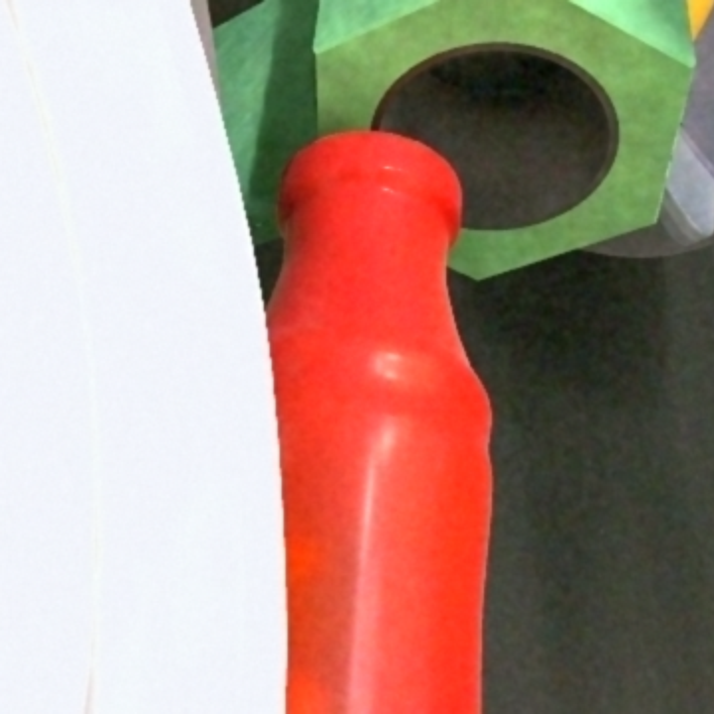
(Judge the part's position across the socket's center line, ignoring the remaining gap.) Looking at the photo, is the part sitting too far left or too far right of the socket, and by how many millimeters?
Too far left, 14.1 mm
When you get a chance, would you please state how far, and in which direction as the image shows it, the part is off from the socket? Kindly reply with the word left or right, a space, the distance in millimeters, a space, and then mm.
left 14.1 mm
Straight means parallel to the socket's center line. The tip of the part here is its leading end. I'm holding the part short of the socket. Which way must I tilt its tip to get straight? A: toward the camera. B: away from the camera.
B
